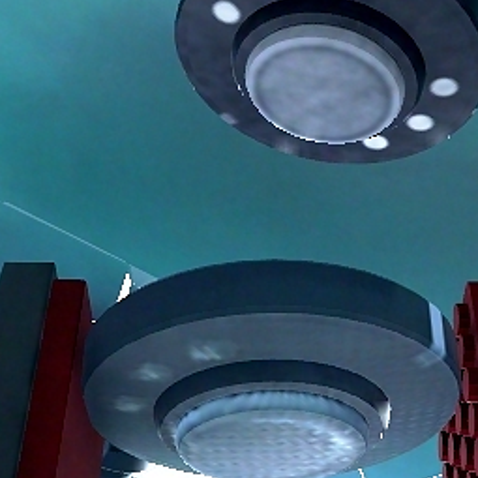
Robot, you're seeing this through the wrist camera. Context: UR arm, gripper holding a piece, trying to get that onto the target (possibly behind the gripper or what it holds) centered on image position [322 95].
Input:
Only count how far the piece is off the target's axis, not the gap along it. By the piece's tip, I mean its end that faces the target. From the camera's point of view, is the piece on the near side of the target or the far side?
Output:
The far side.
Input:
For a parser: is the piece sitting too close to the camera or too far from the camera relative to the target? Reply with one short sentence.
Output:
It is too far from the camera.
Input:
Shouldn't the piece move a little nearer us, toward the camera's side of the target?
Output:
Yes
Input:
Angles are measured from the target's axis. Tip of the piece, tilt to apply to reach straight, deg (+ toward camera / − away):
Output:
2°
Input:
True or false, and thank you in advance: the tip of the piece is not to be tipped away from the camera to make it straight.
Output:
True
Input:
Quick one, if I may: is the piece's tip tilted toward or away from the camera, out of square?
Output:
Away
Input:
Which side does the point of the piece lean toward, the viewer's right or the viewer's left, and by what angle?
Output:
The viewer's left, 11°
